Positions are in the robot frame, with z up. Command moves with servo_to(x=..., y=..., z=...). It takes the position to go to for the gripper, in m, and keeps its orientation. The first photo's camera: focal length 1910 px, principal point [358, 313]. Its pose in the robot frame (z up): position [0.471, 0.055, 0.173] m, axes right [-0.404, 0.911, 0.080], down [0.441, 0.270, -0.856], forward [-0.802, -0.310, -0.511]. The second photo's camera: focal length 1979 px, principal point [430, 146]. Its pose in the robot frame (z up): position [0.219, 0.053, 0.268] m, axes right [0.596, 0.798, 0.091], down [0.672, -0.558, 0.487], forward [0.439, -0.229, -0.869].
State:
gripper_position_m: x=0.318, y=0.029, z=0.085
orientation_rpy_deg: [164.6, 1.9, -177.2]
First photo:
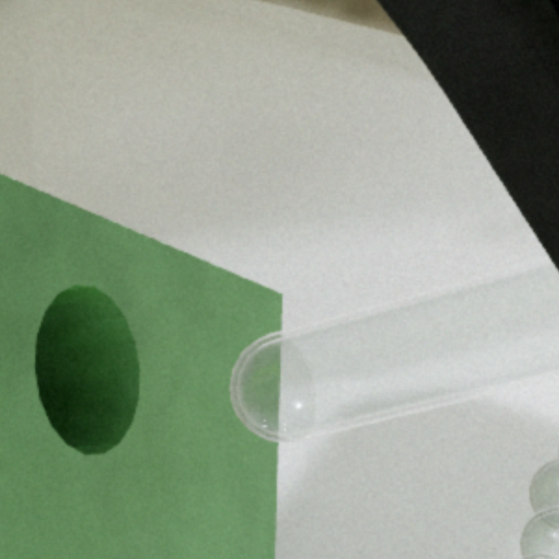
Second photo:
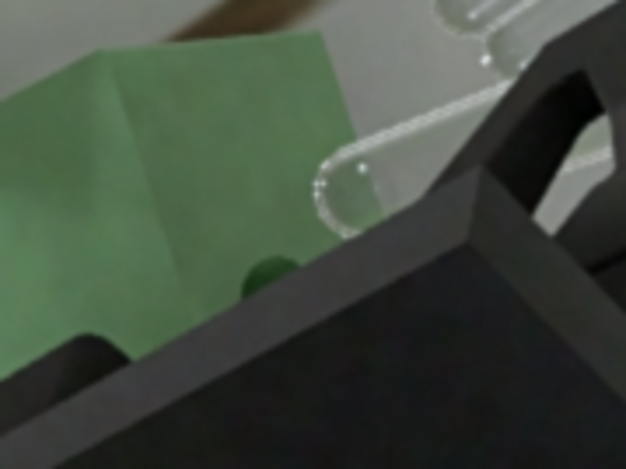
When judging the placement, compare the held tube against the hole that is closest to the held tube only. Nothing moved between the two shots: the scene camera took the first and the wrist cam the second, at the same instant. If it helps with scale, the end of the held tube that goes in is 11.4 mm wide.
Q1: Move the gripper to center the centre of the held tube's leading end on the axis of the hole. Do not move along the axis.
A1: servo_to(x=0.326, y=0.026, z=0.093)
